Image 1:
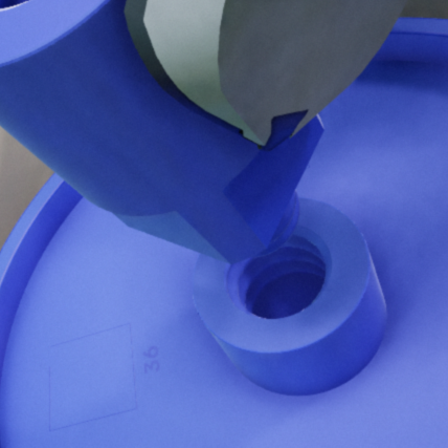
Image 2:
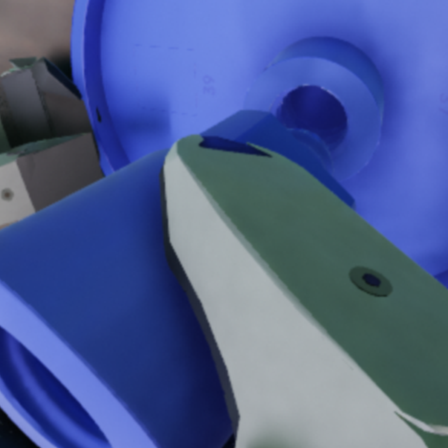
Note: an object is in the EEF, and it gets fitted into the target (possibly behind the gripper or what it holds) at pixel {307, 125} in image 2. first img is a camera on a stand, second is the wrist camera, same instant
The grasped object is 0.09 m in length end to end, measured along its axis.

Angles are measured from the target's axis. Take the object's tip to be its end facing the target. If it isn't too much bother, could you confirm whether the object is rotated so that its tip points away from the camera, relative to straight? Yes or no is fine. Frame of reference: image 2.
Yes
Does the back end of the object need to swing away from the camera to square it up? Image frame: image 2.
Yes
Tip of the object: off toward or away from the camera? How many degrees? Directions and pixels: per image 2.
Away, 2°
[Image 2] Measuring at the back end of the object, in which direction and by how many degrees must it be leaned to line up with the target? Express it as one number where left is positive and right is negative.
-9°
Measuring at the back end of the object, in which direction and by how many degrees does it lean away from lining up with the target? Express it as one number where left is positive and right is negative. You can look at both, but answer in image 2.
+9°
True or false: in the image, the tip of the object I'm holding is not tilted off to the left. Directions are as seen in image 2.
True
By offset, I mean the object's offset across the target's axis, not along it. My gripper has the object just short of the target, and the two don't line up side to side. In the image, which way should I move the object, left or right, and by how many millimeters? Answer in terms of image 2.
Left, 2.0 mm
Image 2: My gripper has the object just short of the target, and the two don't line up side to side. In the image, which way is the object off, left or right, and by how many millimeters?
Right, 2.0 mm
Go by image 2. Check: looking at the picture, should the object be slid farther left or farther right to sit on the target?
Farther left
